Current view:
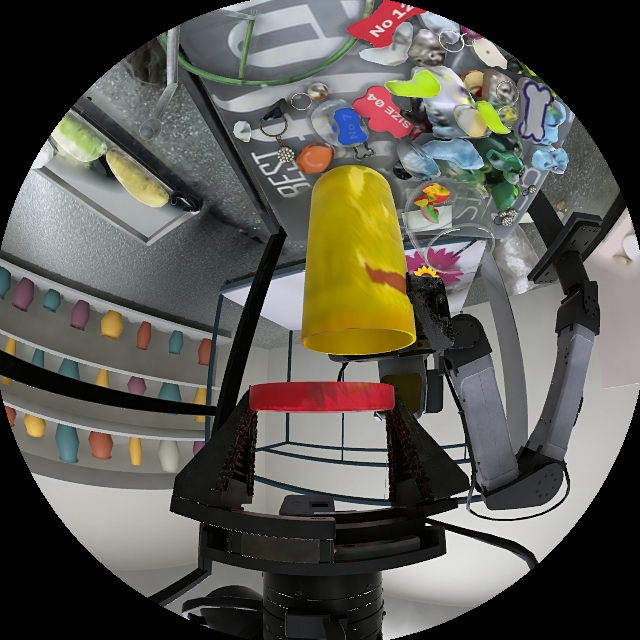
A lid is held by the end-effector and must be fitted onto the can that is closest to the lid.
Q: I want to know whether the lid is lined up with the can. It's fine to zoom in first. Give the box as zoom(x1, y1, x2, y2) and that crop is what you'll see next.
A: zoom(180, 180, 490, 490)
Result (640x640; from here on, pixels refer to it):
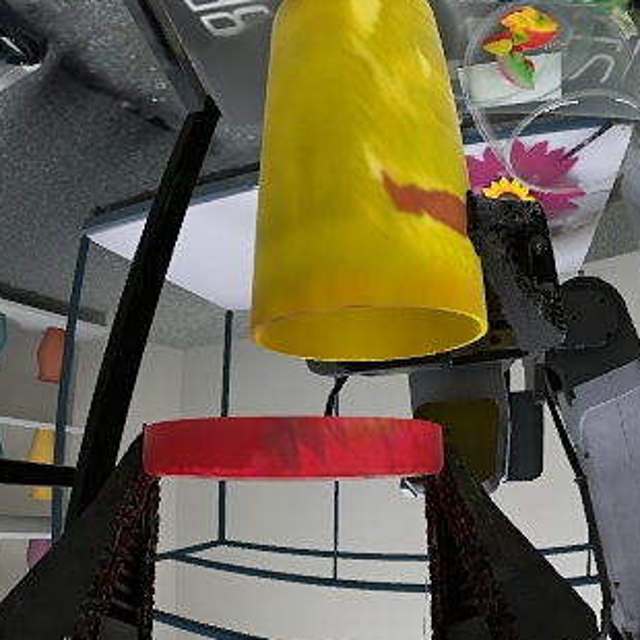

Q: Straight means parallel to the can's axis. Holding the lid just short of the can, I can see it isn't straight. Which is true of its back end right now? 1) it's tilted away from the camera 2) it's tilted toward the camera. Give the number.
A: 2

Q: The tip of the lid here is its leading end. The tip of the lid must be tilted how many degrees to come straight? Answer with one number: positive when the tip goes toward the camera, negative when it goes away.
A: +5°

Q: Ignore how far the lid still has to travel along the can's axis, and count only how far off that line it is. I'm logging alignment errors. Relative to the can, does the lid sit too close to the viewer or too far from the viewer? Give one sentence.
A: It sits too close to the viewer.

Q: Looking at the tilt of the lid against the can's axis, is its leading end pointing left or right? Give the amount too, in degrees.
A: left, 1°

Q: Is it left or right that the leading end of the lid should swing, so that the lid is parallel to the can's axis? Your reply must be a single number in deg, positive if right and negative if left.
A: 1
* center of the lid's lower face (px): (293, 437)
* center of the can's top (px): (368, 339)
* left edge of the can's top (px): (249, 340)
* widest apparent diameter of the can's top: 238 px
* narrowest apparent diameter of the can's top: 56 px
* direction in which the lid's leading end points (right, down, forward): [0.00, -0.91, 0.41]
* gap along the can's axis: 34.1 mm
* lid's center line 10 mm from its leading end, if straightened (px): (292, 470)
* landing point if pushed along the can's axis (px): (294, 328)
